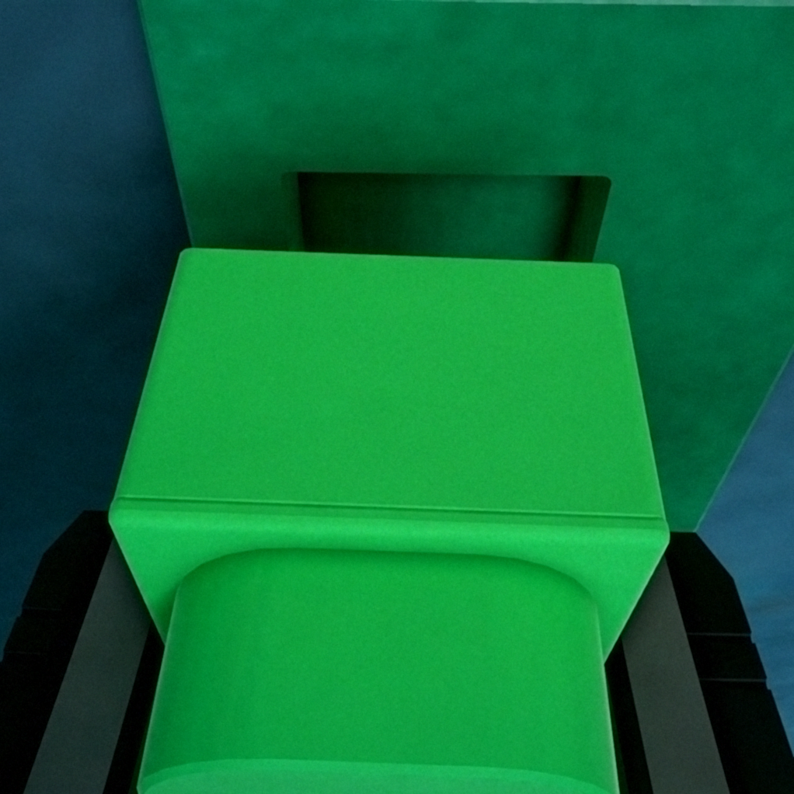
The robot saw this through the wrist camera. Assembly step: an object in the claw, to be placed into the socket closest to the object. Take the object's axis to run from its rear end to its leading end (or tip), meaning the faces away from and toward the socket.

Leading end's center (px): [391, 493]
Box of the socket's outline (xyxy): [279, 171, 613, 511]
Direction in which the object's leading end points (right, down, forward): [0.03, -0.78, 0.63]
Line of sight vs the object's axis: 58°
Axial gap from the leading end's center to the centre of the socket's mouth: 28.7 mm
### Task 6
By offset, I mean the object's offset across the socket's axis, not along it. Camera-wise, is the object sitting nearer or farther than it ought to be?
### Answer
nearer
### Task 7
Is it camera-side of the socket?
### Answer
Yes.
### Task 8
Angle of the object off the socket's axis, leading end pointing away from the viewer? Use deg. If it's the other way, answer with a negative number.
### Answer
0
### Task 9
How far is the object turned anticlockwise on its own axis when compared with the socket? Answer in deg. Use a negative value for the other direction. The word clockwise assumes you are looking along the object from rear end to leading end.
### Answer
-1
